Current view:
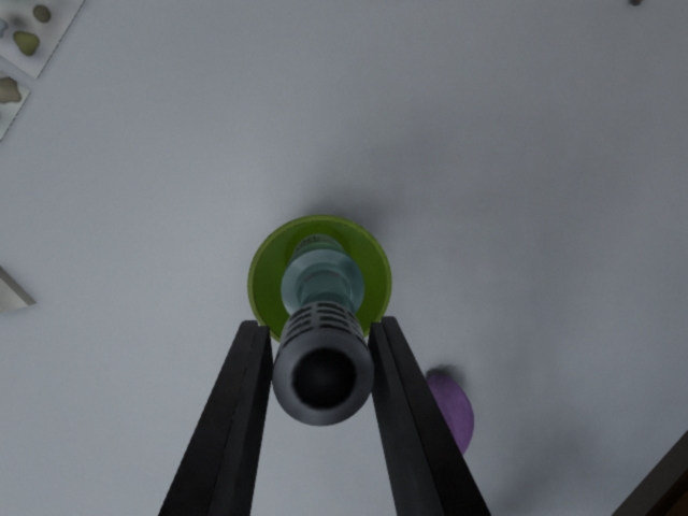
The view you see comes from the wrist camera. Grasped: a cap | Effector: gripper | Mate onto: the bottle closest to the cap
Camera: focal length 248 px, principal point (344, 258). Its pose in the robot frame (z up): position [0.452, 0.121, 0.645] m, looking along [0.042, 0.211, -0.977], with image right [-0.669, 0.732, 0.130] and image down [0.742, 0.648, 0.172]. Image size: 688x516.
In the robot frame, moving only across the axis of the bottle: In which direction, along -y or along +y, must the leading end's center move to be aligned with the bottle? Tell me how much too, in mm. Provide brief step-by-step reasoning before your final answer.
Move right ≈ 2.7 mm, along [-0.74, 0.67, 0.00]
Move to the far side ≈ -5.7 mm, along [0.67, 0.74, 0.00]
y: 2.7 × 0.67 + -5.7 × 0.74 = -2.4 mm
So: 2.4 mm -y

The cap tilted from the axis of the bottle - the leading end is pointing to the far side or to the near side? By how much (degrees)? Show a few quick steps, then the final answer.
Leading end at (322, 340)
20 mm back along its center line: (324, 371)
If it were straight, that would be at (326, 379)
The difference has a component of 7.9 px to the near side
At about 3.5 px/mm, that's 7.9 / 3.5 = 2.3 mm
Its rear end leans asin(2.3 / 20) = 7° that way, so its leading end points to the far side
So: 7° to the far side

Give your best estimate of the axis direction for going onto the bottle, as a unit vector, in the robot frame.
[0.00, 0.00, -1.00]

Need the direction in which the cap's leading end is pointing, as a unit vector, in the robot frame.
[0.07, 0.09, -0.99]

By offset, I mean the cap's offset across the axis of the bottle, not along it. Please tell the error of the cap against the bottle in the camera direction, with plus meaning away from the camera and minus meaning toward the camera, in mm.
+5.7 mm

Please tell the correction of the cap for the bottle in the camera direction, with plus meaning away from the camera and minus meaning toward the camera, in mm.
-5.7 mm
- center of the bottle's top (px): (327, 315)
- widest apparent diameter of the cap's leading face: 83 px
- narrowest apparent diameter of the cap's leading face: 78 px
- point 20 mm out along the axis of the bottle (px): (331, 343)
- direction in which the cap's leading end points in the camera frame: [-0.11, -0.06, 0.99]
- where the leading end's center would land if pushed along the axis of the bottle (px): (321, 330)
